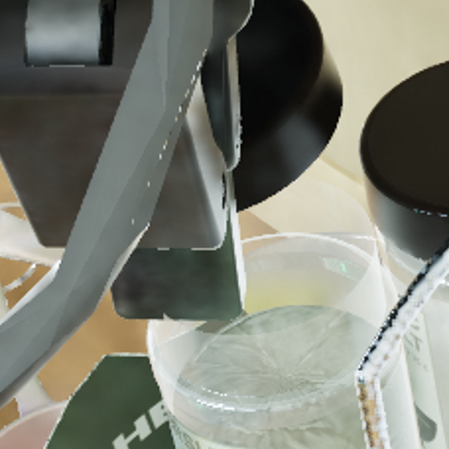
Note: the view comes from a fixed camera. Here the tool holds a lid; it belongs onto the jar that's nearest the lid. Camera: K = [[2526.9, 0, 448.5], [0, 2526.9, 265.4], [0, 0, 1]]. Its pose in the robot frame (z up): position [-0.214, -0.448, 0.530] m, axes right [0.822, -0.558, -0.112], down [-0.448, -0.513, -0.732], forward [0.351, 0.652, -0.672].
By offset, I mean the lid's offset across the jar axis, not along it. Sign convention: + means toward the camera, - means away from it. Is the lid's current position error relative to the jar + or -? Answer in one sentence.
The error is -.
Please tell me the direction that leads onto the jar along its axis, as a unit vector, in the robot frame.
[0.00, 0.00, -1.00]
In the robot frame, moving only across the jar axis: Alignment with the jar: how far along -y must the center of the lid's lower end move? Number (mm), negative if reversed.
+13.0
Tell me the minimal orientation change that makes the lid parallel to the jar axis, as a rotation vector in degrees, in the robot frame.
[-1, 10, 0]
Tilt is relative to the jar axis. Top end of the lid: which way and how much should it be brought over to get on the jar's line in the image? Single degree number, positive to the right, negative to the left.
8°
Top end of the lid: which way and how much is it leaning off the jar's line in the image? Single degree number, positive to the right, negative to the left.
-8°
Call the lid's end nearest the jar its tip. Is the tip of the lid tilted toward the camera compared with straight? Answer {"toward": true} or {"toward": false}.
{"toward": false}
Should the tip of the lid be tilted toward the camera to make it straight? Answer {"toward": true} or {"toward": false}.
{"toward": true}
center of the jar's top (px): (271, 314)
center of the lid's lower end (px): (214, 121)
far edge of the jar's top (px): (252, 233)
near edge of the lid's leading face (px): (237, 214)
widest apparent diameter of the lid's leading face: 268 px
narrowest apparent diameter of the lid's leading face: 181 px
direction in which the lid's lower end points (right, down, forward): [0.24, 0.63, 0.74]
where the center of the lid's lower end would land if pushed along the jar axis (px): (247, 267)
